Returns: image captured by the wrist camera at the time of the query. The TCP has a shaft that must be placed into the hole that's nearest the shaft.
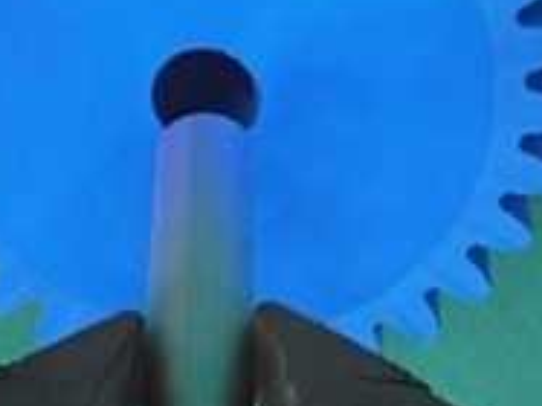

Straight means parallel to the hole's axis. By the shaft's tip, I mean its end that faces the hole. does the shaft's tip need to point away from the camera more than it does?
yes
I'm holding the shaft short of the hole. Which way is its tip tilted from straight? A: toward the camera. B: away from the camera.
A
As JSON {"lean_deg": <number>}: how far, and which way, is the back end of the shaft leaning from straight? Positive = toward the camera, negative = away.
{"lean_deg": -13}
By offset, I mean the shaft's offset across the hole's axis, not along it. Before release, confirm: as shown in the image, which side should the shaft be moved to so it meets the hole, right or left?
Left
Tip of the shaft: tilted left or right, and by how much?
Left by 8°
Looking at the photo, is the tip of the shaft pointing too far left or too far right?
It's pointing too far left.
